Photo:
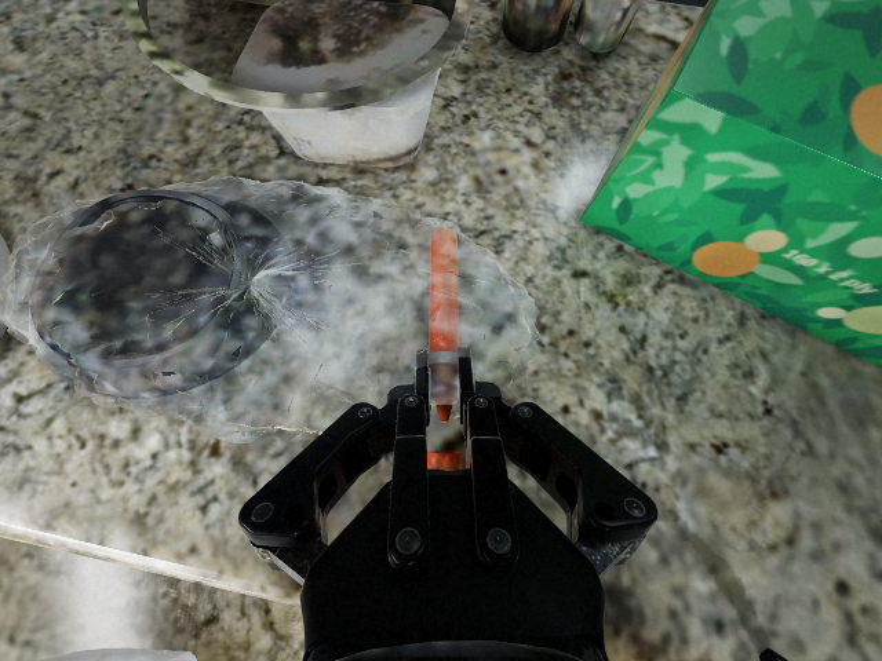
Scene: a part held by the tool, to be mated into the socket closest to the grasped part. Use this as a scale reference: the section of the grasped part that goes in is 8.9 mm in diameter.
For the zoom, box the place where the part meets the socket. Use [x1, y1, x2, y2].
[370, 370, 510, 510]
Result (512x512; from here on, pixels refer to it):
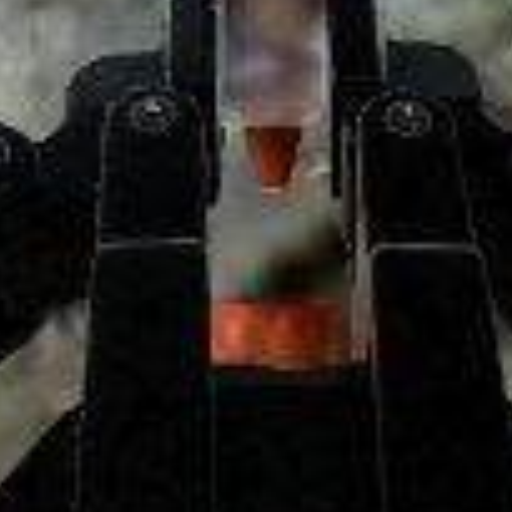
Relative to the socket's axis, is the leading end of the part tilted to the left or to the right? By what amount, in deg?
Right, 0.6°
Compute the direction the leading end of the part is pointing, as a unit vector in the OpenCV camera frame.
[0.00, 0.94, -0.34]
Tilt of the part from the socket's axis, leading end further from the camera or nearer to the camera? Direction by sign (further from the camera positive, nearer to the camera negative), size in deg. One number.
-4.6
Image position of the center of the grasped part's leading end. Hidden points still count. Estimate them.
(272, 191)
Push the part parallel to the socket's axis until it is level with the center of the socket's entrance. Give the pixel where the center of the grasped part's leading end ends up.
(271, 305)
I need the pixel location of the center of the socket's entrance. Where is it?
(272, 300)
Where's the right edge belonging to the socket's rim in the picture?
(310, 301)
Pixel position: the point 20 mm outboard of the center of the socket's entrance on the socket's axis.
(274, 157)
